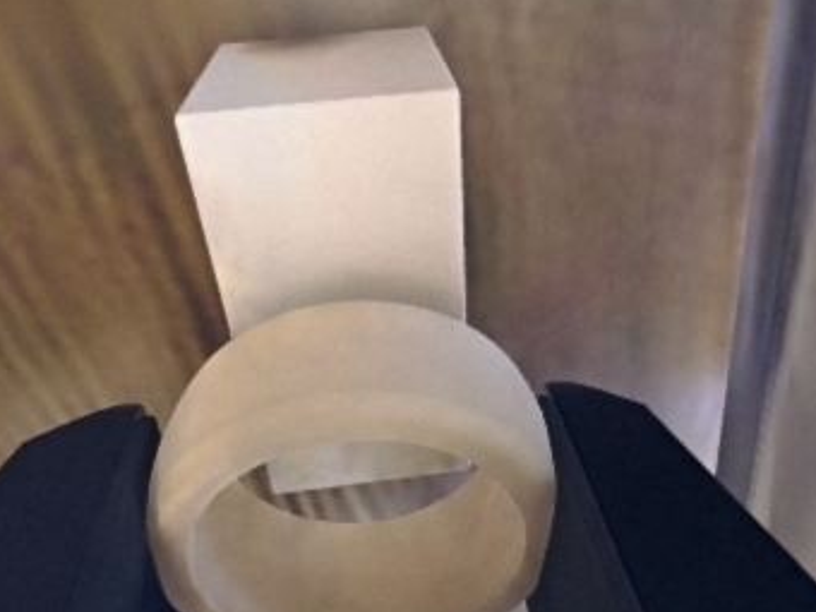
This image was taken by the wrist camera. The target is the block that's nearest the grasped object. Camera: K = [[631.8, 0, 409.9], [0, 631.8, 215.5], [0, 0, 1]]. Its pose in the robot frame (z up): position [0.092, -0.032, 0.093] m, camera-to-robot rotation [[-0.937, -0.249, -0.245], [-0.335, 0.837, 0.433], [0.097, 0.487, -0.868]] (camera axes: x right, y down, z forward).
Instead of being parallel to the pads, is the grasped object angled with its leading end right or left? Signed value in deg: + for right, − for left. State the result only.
+1

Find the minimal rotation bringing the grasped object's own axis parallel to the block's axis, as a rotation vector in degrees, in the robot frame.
[0, -1, 0]

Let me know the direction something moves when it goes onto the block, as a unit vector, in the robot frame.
[0.00, 0.00, -1.00]

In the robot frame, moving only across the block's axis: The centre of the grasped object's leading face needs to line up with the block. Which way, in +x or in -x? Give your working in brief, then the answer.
Move right ≈ -0.7 mm, along [-0.95, -0.32, 0.00]
Move away from the camera ≈ -8.0 mm, along [-0.32, 0.95, 0.00]
x: -0.7 × -0.95 + -8.0 × -0.32 = 3.2 mm
Answer: +x

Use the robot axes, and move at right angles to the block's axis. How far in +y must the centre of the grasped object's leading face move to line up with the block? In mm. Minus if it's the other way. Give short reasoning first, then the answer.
Move right ≈ -0.7 mm, along [-0.95, -0.32, 0.00]
Move away from the camera ≈ -8.0 mm, along [-0.32, 0.95, 0.00]
y: -0.7 × -0.32 + -8.0 × 0.95 = -7.4 mm
Answer: -7.4

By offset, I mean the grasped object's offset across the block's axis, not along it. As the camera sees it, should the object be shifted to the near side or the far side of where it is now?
the near side

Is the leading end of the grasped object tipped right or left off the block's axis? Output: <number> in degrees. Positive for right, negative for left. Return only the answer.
+1

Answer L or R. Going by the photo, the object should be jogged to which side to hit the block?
L
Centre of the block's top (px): [350, 328]
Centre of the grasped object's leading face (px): [359, 434]
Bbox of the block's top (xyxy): [172, 89, 471, 496]
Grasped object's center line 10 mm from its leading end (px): [360, 509]
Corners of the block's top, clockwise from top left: [172, 114], [465, 89], [471, 472], [269, 496]
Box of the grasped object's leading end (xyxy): [179, 294, 530, 542]
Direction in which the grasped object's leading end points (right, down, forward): [-0.08, -0.49, 0.87]
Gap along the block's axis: 9.8 mm
